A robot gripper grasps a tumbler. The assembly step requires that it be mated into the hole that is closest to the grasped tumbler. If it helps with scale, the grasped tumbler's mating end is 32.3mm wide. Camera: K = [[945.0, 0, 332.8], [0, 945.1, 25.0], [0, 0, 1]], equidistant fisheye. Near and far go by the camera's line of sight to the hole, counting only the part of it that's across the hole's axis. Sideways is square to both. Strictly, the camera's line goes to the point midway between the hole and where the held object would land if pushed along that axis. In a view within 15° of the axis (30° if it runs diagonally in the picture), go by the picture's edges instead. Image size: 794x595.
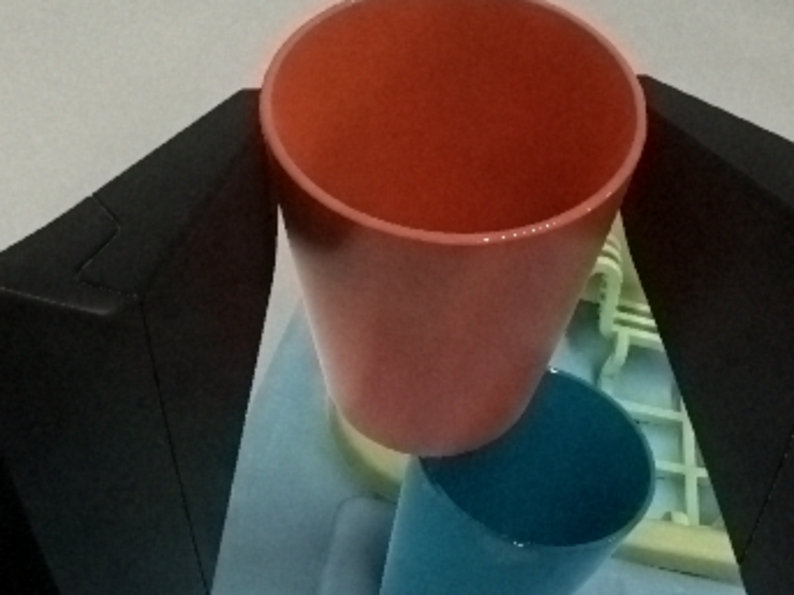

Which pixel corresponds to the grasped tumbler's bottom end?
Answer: [430, 365]
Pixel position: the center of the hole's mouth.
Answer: [539, 449]
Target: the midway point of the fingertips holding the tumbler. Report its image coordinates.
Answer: [437, 125]
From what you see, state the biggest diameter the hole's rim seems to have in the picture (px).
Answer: 234
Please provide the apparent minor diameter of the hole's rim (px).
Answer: 168
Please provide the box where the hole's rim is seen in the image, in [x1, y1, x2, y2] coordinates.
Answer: [424, 365, 650, 545]
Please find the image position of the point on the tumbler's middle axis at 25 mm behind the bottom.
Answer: [440, 259]
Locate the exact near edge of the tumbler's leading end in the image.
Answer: [391, 453]
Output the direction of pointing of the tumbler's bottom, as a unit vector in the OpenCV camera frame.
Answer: [0.03, 0.80, 0.60]
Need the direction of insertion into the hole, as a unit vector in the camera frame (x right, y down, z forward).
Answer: [-0.17, 0.89, 0.42]
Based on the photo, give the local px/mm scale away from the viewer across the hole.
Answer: 4.4
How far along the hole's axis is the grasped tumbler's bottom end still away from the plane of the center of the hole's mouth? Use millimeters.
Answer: 16.7 mm
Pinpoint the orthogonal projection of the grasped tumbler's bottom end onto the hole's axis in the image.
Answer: [572, 379]
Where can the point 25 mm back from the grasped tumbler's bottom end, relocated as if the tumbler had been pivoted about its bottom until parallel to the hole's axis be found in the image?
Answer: [473, 233]
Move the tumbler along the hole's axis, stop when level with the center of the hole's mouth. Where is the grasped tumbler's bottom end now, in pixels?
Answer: [405, 437]
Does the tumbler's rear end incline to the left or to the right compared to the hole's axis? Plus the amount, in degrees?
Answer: 5.2° left
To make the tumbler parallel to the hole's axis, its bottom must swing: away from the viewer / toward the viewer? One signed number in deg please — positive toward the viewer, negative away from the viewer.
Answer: +15.2
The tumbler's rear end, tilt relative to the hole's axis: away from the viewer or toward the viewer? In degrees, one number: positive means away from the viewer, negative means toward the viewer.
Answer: -15.2
